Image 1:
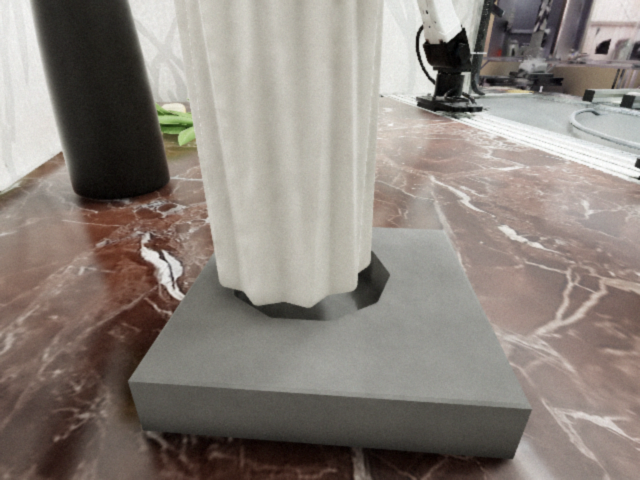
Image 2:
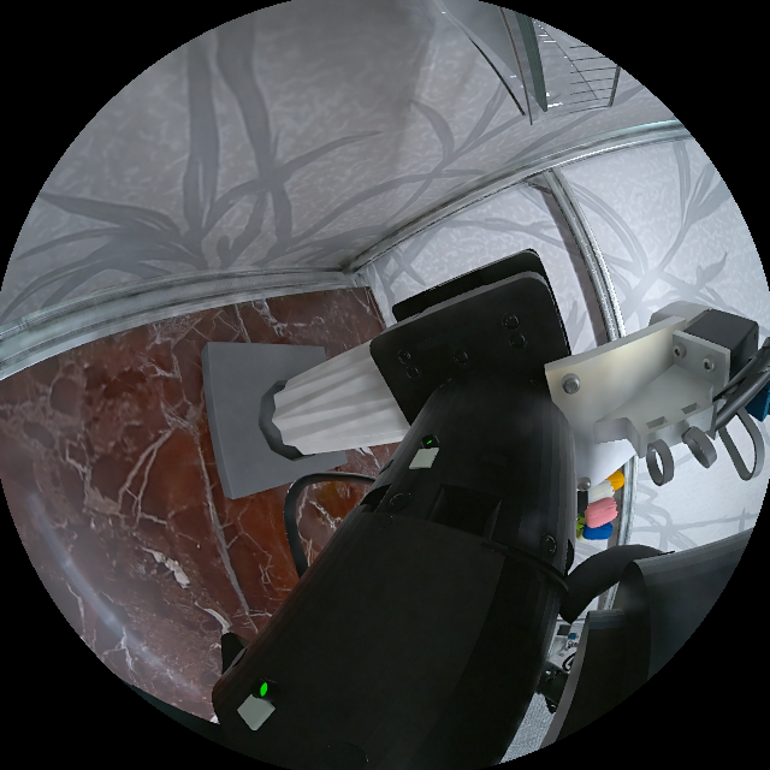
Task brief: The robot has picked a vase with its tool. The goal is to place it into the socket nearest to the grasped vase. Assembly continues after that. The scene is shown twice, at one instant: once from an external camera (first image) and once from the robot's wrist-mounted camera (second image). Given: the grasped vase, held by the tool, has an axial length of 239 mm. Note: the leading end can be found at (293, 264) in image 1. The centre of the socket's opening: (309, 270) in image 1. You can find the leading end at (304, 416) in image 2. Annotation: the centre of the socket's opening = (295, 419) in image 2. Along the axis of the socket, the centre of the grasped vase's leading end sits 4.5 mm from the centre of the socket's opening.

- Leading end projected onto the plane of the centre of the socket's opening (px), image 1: (294, 271)
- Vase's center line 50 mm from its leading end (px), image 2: (333, 406)

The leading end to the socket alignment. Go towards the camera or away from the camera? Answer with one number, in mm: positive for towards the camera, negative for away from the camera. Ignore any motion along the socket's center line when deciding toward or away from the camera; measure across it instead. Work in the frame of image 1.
-0.7
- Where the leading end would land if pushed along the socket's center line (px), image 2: (301, 416)
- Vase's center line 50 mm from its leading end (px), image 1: (289, 177)

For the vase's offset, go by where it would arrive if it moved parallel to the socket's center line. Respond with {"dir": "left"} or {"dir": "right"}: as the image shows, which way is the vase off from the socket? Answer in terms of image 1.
{"dir": "left"}

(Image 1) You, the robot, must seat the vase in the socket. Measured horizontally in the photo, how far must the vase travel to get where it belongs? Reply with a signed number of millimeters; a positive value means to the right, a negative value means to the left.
+8.6 mm
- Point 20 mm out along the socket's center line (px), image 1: (309, 238)

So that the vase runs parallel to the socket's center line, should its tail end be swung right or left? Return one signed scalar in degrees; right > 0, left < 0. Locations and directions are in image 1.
1
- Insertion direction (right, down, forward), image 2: [-0.76, 0.24, 0.60]
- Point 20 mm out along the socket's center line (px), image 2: (305, 416)
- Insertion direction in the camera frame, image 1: [-0.01, 0.89, 0.46]

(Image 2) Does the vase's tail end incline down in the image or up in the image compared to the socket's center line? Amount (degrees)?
Up, 1°

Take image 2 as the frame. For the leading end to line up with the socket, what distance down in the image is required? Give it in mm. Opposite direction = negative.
1.0

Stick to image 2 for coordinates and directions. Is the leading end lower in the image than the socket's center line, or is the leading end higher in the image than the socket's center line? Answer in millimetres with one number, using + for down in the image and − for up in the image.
-1.0
